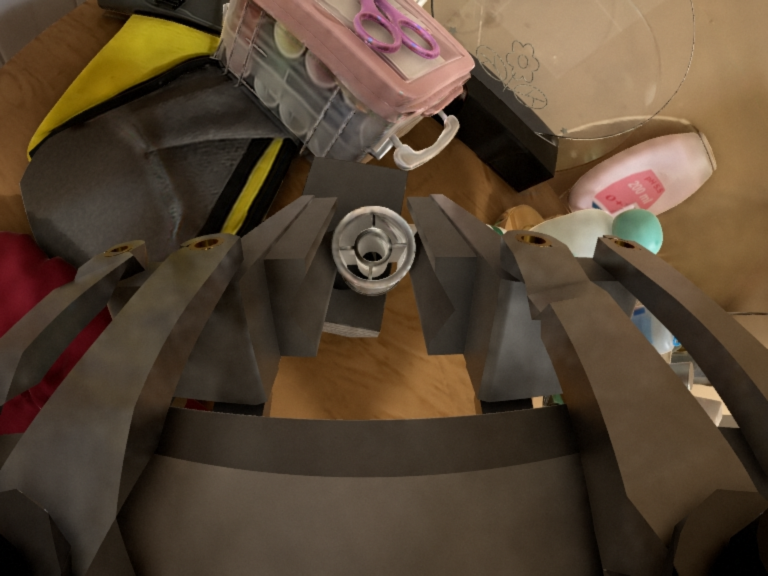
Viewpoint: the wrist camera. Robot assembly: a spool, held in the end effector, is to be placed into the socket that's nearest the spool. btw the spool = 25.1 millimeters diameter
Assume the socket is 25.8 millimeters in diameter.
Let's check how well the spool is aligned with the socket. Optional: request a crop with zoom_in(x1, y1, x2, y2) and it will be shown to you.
zoom_in(280, 180, 490, 390)
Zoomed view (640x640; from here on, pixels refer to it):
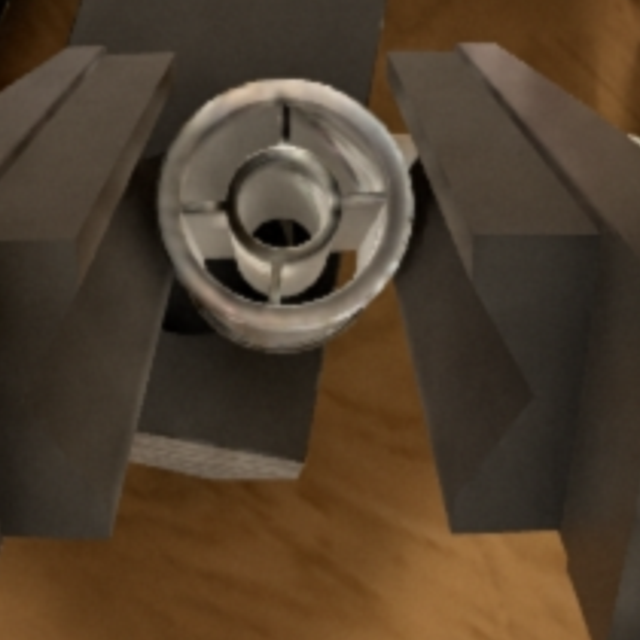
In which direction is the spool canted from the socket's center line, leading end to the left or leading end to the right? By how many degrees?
Right, 1°
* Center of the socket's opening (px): (194, 238)
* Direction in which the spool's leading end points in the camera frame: [-0.04, 0.07, 1.00]
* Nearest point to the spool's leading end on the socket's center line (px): (192, 226)
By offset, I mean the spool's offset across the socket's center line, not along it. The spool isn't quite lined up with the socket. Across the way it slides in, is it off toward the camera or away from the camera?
toward
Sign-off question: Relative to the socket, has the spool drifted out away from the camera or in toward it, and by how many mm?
In toward the camera, 4 mm
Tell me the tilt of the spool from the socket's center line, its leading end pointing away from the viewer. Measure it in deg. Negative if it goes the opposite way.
8
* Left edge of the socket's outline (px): (96, 245)
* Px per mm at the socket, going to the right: 7.6
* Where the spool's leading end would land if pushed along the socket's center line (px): (280, 263)
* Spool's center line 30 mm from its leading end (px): (283, 208)
